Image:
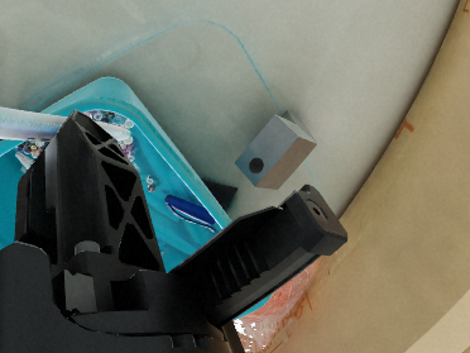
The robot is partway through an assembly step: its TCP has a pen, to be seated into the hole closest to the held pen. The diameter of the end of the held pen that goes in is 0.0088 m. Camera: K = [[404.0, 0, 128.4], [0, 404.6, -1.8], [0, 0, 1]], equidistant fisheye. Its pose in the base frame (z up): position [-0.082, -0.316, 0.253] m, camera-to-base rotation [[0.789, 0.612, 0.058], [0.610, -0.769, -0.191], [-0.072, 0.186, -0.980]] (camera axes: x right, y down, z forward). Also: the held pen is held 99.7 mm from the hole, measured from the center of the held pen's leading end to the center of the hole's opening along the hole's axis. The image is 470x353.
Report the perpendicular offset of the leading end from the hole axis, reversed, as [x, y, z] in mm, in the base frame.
[3.6, 5.3, 5.6]

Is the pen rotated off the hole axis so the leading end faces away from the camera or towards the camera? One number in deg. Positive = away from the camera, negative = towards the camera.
9.2

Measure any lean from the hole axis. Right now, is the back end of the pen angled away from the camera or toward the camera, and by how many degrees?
Toward the camera, 9.2 degrees

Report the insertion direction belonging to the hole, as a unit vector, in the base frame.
[0.85, 0.00, -0.53]

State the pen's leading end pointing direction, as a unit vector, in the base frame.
[0.71, 0.02, -0.70]

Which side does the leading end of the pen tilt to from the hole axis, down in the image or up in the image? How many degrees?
8.0° up

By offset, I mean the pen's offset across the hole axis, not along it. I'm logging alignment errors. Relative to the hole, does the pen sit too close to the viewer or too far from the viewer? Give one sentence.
It sits too far from the viewer.

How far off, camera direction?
8.5 mm too far from the camera.

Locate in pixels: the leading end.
(128, 134)

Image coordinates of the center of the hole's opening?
(256, 165)

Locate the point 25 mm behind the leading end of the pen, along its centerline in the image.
(87, 131)

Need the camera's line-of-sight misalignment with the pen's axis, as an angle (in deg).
38.9

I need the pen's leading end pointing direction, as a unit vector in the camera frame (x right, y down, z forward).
[0.63, 0.29, 0.72]

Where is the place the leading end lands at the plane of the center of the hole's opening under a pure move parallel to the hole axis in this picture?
(244, 163)
